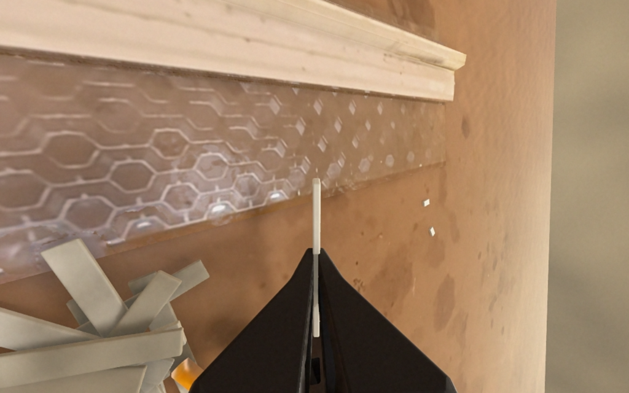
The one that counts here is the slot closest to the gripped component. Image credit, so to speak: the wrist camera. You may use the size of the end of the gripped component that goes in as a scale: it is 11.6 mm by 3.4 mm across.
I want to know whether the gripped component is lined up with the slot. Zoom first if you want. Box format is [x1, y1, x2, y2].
[200, 223, 370, 393]
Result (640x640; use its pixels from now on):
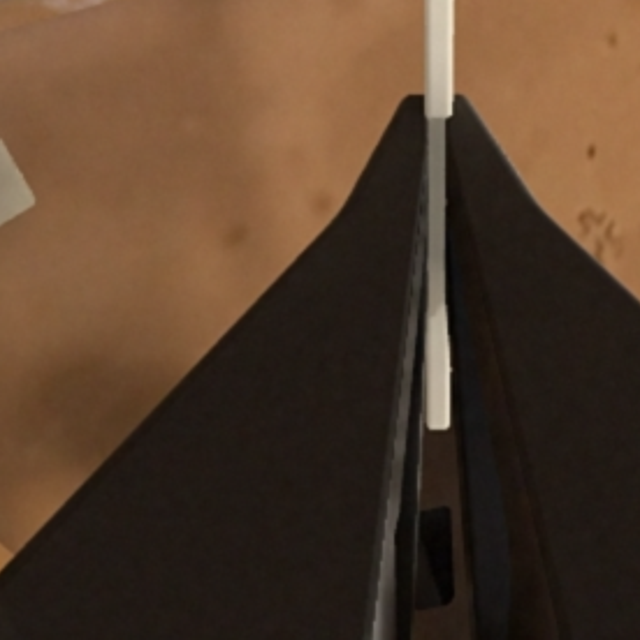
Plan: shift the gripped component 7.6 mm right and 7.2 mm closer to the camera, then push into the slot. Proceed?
Not yet. That move goes the wrong way. Swing the gripped component's tail end 13° left and 9° farther from the camera, pivoting on its leading end. Shift the gripped component 7.6 mm left and 7.2 mm closer to the camera. Then slide it straight in.
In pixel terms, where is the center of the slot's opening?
[432, 555]
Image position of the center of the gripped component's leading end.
[437, 395]
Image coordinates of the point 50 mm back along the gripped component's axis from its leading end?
[438, 107]
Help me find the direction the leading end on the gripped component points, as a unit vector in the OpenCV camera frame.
[0.00, 0.95, 0.31]
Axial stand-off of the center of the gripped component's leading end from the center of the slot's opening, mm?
18.1 mm
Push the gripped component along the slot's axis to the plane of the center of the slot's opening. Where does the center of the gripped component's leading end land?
[466, 489]
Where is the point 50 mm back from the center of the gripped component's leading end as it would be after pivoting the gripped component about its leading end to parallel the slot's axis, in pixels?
[346, 102]
